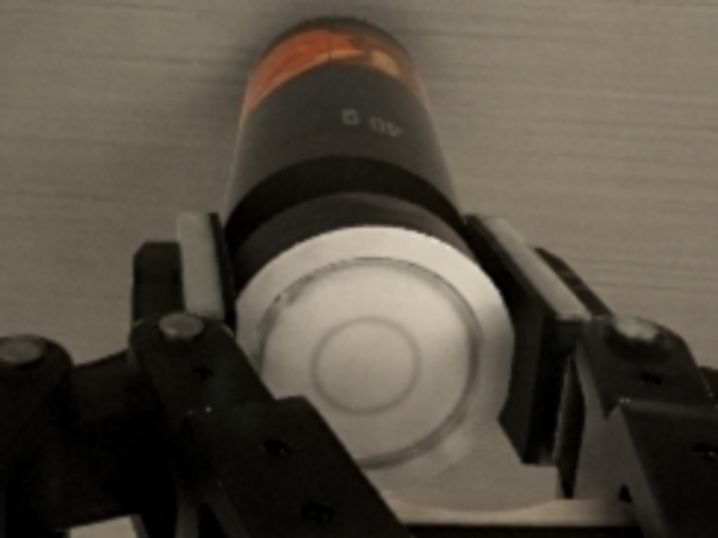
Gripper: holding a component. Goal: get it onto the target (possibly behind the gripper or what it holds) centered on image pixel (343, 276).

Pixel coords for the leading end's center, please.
(349, 322)
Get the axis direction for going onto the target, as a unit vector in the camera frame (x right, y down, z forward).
[0.14, -0.34, 0.93]
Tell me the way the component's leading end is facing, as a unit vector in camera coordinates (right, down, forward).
[-0.01, -0.28, 0.96]
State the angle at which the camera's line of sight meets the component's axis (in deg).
30
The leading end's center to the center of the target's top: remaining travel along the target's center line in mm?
9.8 mm
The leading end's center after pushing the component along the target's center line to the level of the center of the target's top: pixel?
(347, 289)
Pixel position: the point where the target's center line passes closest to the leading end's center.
(345, 308)
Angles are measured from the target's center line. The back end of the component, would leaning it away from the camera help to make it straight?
Yes
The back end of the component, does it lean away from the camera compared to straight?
No
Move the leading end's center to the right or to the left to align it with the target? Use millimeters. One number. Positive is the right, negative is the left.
-0.5
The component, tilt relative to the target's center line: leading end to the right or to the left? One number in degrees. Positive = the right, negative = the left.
-9
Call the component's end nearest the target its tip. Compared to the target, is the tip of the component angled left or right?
Left.
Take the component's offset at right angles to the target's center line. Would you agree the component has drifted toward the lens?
No
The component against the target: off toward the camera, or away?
away
